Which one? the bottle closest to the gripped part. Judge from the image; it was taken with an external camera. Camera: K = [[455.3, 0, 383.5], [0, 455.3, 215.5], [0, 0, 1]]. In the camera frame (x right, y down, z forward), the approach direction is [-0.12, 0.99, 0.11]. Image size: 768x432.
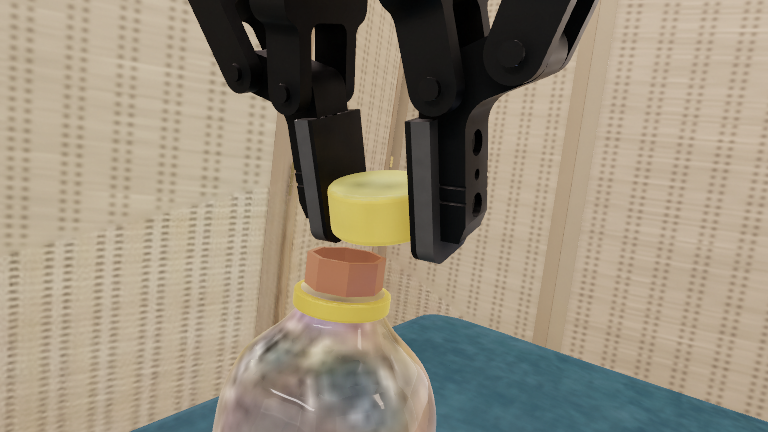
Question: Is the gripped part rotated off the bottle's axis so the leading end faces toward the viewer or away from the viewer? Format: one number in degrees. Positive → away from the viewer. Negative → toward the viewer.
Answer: +13
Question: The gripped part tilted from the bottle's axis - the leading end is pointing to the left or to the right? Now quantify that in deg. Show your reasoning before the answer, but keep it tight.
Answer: Leading end at (382, 227)
10 mm back along its center line: (380, 194)
If it were straight, that would be at (386, 193)
The difference has a component of 6.3 px to the left
At about 3.51 px/mm, that's 6.3 / 3.51 = 1.8 mm
Its tail end leans asin(1.8 / 10) = 10° that way, so its leading end points to the right
=> 10° right
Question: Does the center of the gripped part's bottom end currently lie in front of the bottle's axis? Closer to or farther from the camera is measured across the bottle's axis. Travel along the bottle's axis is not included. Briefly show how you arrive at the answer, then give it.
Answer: Leading end at (382, 227), bottle at (347, 254)
Gap along the axis ≈ 10.6 mm
Pushed straight on, it lands at (377, 263)
Its miss has a component of 4.8 px toward the viewer
Scale that way ≈ 0.71 px/mm
Offset = 4.8 / 0.71 = 6.8 mm
=> yes
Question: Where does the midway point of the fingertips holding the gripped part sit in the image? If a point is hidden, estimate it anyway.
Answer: (387, 219)
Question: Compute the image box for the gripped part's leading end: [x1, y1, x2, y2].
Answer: [331, 210, 432, 248]
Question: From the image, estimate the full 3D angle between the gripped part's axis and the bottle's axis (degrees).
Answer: 17
